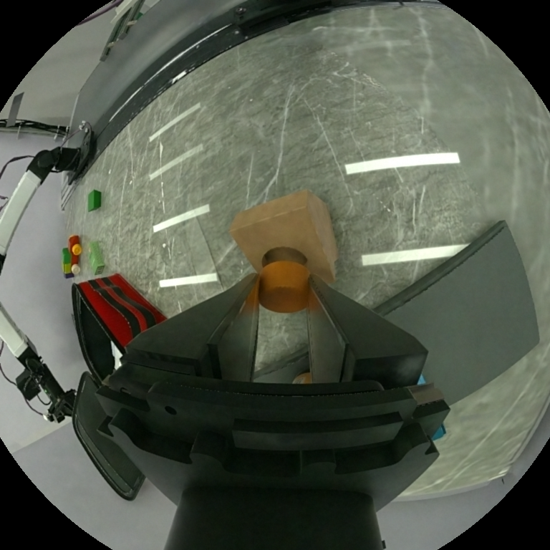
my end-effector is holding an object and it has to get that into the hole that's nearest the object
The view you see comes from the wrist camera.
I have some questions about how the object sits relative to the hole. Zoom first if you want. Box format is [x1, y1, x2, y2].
[220, 200, 340, 320]
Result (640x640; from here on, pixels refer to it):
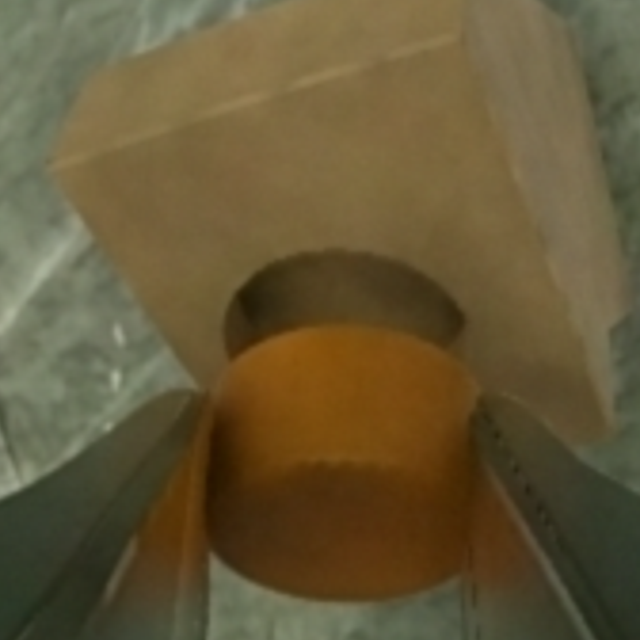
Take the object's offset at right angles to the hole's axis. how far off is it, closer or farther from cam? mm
closer, 6.1 mm
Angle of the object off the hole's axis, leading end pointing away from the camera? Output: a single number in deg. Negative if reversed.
-5
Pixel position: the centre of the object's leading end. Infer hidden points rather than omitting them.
(347, 414)
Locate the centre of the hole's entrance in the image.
(346, 345)
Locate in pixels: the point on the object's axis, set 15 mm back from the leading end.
(344, 539)
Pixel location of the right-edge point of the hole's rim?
(469, 362)
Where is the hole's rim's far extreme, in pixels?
(335, 427)
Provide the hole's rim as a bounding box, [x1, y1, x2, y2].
[223, 249, 471, 429]
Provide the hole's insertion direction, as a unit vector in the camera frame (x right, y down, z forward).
[0.13, -0.73, 0.67]
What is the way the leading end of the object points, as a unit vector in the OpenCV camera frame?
[0.05, -0.80, 0.60]
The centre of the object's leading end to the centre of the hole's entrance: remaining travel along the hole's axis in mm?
16.2 mm
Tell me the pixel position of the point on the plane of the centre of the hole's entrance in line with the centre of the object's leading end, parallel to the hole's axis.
(361, 309)
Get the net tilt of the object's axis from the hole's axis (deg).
7°
